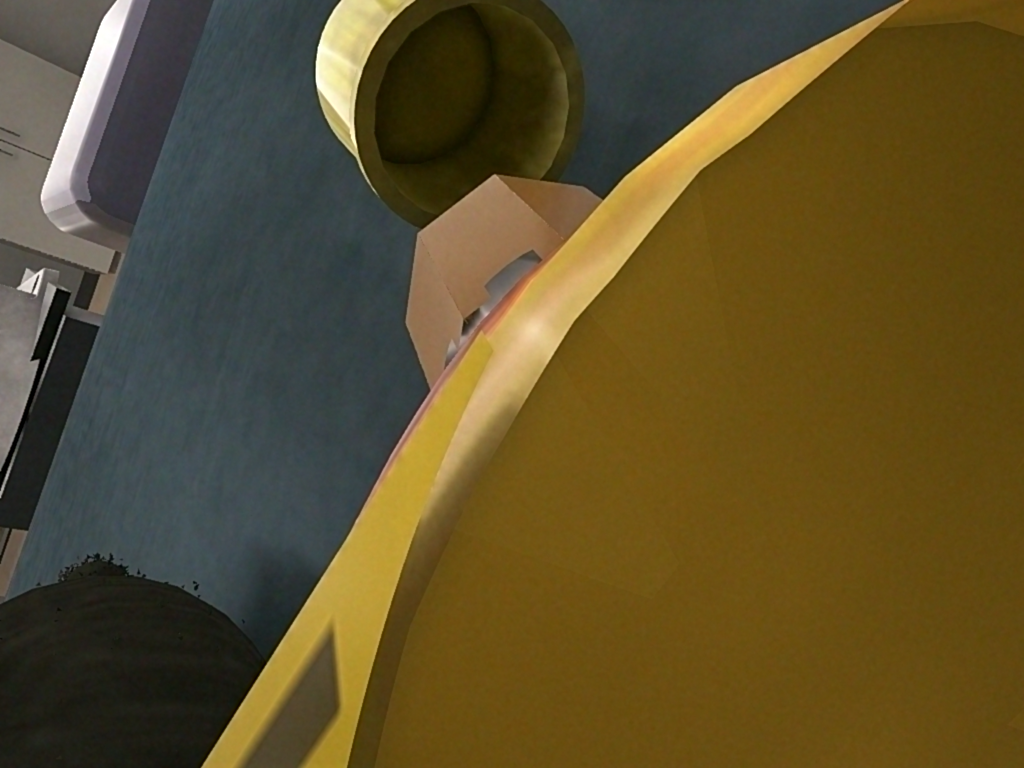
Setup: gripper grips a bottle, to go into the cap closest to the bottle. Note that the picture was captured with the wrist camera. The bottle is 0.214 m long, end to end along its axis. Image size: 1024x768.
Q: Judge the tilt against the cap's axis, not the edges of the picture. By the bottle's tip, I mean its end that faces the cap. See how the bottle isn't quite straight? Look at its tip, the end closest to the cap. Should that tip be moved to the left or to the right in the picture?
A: Left
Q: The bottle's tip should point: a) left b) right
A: a
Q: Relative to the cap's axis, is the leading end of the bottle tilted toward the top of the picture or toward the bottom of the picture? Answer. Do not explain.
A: Down
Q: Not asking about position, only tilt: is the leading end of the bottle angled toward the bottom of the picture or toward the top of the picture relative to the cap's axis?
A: Down
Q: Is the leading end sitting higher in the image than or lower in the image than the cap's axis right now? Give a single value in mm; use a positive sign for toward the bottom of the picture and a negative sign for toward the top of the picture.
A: 11.5
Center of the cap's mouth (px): [476, 118]
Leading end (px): [518, 288]
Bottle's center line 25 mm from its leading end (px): [596, 391]
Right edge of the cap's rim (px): [568, 106]
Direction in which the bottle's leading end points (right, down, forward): [-0.26, -0.46, 0.85]
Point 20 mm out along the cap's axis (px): [545, 165]
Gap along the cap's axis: 25.7 mm
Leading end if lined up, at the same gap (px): [569, 182]
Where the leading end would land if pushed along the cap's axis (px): [437, 209]
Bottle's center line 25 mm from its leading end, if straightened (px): [639, 407]
